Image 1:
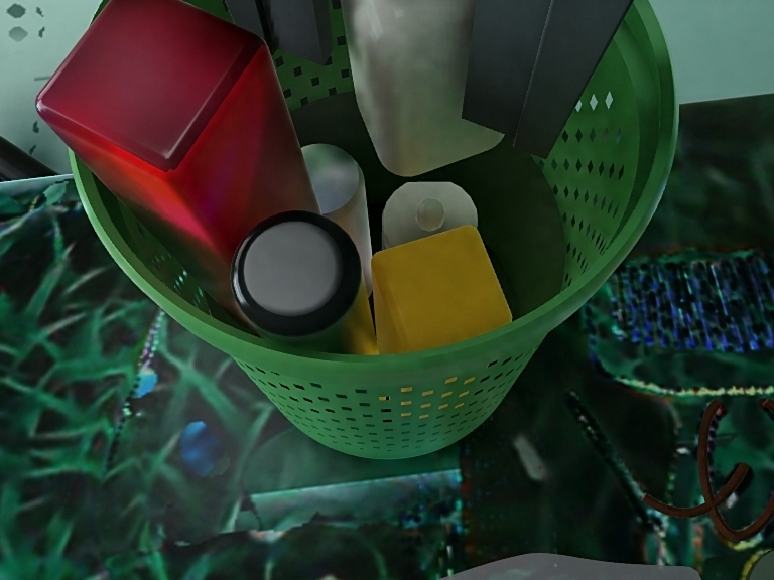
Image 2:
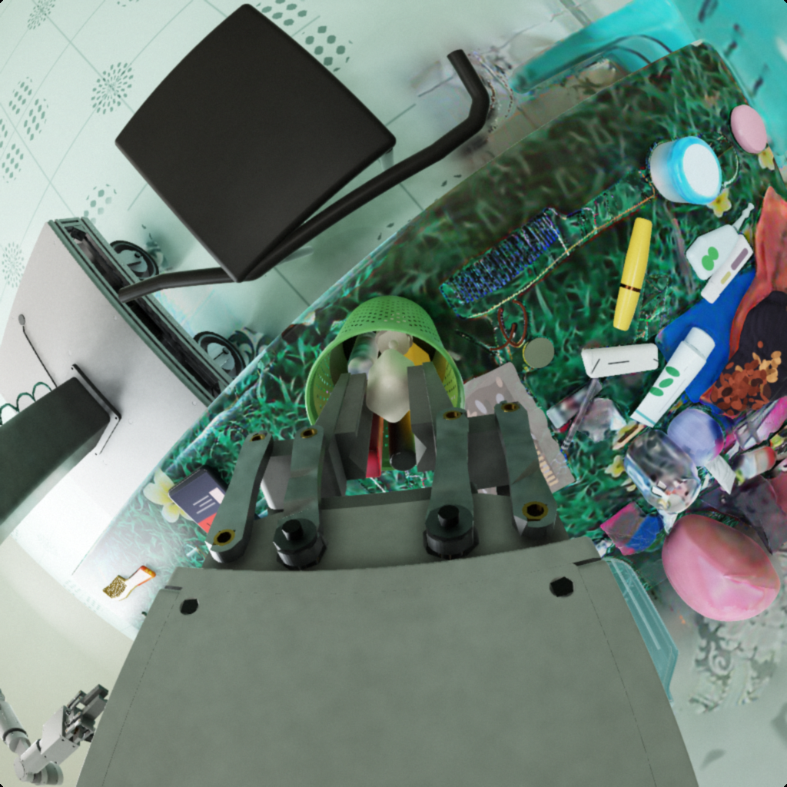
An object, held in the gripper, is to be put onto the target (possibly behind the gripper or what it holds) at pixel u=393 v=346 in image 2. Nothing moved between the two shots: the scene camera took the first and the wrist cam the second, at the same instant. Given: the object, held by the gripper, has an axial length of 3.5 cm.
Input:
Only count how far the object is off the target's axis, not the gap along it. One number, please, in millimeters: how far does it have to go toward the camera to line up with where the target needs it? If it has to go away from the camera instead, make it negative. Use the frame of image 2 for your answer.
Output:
+2 mm
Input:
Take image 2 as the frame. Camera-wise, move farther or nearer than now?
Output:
Nearer
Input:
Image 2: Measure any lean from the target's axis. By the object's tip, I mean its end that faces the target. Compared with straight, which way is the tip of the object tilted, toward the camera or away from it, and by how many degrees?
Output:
Toward the camera, 4.4°
